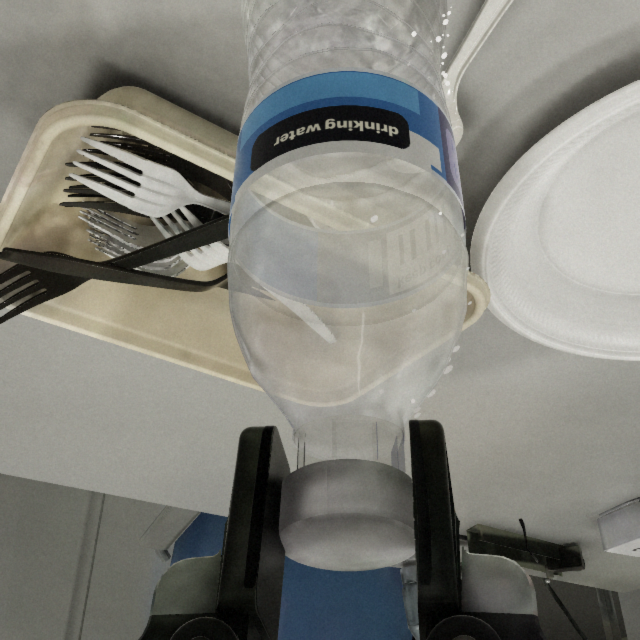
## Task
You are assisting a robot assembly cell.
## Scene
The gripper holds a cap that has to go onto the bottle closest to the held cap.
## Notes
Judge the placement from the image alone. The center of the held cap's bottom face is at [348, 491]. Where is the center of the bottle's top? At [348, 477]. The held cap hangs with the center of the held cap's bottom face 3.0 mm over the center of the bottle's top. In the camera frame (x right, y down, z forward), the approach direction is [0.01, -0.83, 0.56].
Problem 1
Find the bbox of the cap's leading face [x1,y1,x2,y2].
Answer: [278, 456, 418, 521]
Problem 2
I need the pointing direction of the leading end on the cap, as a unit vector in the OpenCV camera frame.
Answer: [0.02, -0.77, 0.64]
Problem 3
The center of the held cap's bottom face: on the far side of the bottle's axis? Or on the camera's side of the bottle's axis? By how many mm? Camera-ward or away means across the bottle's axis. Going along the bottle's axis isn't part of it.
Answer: 0.2 mm to the camera's side
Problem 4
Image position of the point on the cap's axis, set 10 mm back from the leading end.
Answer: [348, 536]
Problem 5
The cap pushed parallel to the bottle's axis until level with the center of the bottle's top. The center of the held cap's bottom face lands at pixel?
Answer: [347, 477]
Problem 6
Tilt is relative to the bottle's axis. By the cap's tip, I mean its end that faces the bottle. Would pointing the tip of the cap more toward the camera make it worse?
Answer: No
